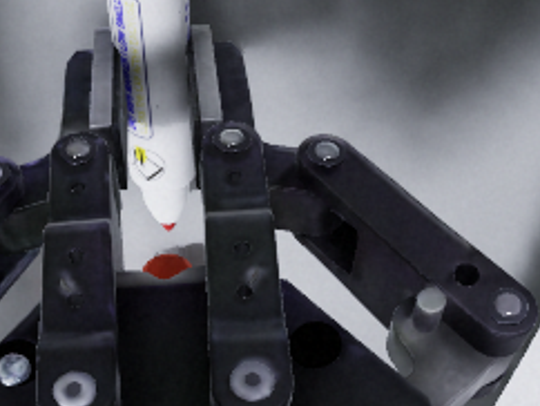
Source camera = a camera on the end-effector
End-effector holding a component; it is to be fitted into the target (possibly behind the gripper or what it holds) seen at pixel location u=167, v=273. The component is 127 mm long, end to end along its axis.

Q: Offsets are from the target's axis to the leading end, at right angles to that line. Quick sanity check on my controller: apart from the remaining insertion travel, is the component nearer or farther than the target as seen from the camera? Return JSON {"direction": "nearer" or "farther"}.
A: {"direction": "nearer"}

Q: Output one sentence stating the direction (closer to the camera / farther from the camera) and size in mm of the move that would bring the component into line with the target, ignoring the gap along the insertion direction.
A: Move it 2 mm farther from the camera.

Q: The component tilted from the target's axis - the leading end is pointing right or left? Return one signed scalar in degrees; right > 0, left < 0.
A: 0

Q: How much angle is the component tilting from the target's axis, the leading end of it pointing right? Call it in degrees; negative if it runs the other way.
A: 0

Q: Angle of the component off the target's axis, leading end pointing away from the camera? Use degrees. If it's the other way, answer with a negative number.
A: 1
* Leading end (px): (169, 230)
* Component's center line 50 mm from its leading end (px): (158, 110)
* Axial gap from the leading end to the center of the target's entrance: 2.6 cm
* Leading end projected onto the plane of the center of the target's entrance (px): (173, 278)
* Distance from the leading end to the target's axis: 0.3 cm
